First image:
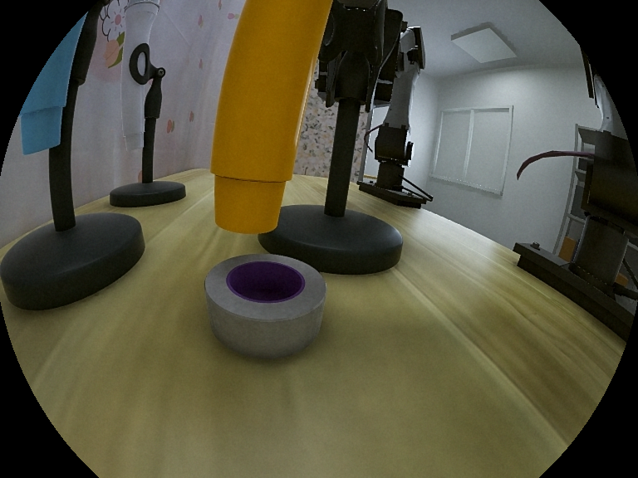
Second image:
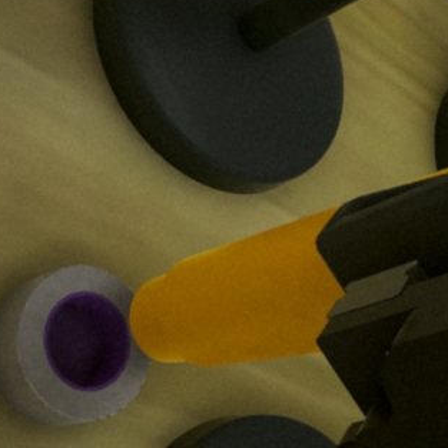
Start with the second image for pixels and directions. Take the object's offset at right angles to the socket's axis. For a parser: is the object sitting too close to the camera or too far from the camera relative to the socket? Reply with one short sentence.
It is too far from the camera.
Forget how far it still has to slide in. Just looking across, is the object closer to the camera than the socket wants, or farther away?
farther away
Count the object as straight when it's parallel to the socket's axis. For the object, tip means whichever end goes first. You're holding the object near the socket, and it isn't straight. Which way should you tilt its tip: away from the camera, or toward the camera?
toward
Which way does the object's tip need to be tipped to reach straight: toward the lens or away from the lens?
Toward the lens, by 2°.
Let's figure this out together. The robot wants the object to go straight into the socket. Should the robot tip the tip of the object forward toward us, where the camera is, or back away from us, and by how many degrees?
Forward toward us, 2 degrees.
